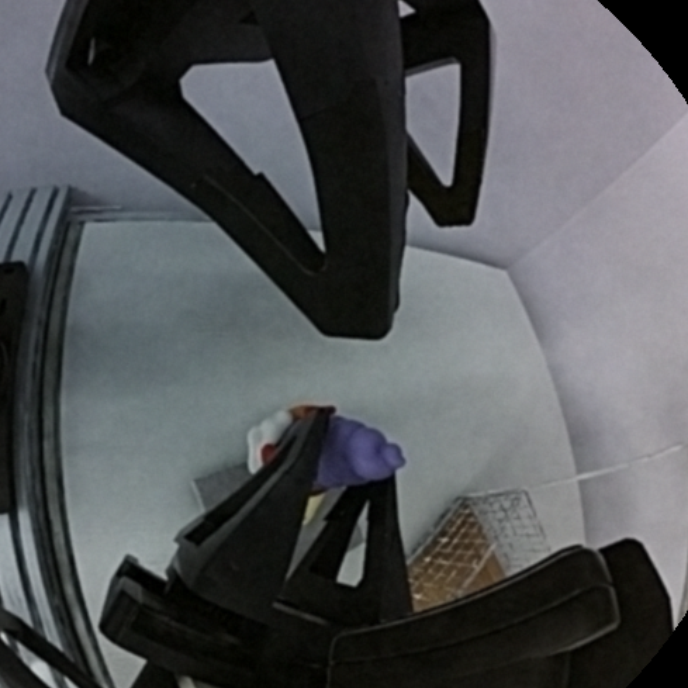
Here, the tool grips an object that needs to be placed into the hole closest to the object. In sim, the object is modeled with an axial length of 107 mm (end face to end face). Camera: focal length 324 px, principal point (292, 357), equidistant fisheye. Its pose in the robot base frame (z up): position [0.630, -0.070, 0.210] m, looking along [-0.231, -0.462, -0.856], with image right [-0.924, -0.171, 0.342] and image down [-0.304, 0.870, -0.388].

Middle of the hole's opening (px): (292, 492)
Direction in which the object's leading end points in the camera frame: [-0.35, 0.26, 0.90]
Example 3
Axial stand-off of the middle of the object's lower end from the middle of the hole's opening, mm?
Hard to tell at this size: about 21 to 45 mm. A closer look would help.
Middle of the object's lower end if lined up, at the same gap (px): (306, 492)
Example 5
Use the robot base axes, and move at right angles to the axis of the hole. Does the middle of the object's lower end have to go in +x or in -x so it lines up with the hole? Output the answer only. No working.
-x
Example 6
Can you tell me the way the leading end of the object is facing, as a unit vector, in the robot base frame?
[0.04, -0.13, -0.99]
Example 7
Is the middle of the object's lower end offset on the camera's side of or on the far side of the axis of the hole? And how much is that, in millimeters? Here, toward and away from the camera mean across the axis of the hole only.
Camera's side, 13.5 mm
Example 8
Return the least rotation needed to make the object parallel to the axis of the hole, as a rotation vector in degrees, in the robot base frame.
[7, 2, 0]
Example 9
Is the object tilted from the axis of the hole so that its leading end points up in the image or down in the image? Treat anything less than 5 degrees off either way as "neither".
Up
